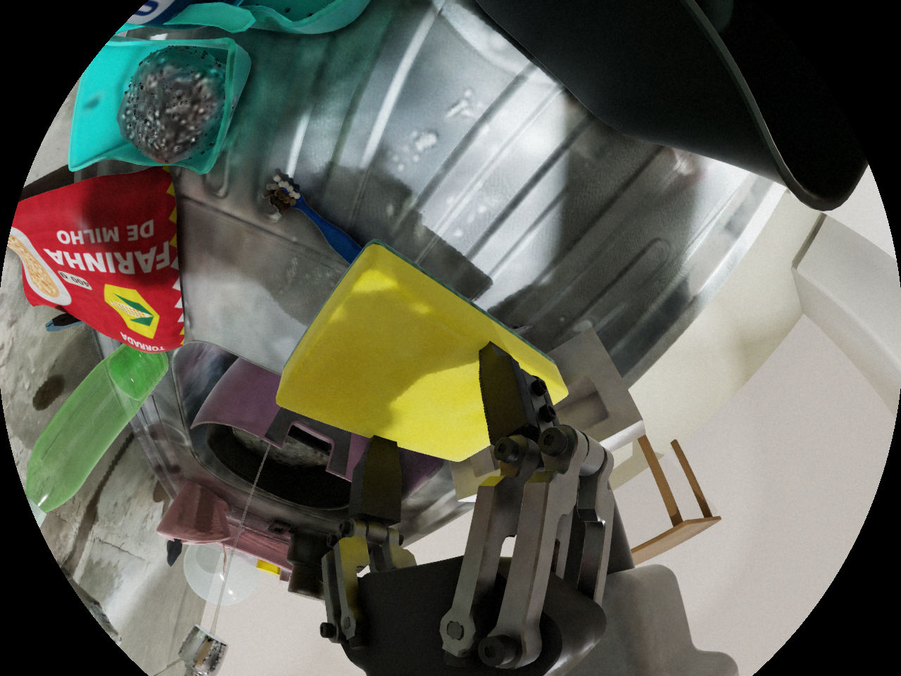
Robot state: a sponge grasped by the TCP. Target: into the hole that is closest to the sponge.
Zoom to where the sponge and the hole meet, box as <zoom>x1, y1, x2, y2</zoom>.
<zoom>210, 170, 670, 630</zoom>
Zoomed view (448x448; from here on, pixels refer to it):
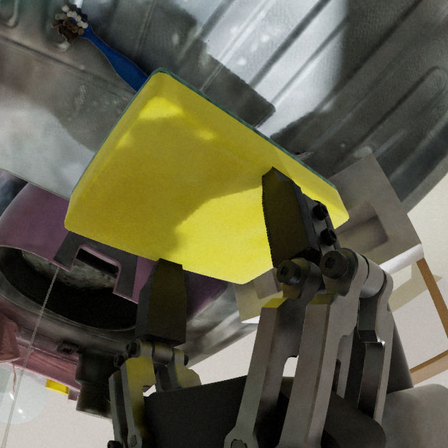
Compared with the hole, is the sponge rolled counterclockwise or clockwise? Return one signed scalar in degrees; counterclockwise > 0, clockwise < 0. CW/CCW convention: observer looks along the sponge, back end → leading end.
2
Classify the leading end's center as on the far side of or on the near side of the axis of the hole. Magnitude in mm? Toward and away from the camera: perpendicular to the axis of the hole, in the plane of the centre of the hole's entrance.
13.6 mm to the far side
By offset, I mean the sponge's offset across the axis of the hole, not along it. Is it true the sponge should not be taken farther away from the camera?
Yes
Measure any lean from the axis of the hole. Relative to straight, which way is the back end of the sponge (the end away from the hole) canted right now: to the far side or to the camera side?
Far side
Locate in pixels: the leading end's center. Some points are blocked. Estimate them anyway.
[287, 240]
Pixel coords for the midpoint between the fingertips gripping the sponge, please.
[214, 197]
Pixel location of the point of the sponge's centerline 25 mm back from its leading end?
[259, 228]
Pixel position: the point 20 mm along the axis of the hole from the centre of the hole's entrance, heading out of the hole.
[299, 245]
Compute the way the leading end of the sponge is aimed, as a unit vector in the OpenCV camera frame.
[0.73, 0.42, 0.54]
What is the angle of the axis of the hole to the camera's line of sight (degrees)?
25
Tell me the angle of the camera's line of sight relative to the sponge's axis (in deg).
42
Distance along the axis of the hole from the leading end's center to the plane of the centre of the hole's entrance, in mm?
10.9 mm
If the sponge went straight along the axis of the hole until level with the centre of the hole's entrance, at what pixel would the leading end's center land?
[295, 244]
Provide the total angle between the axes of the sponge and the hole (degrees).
12
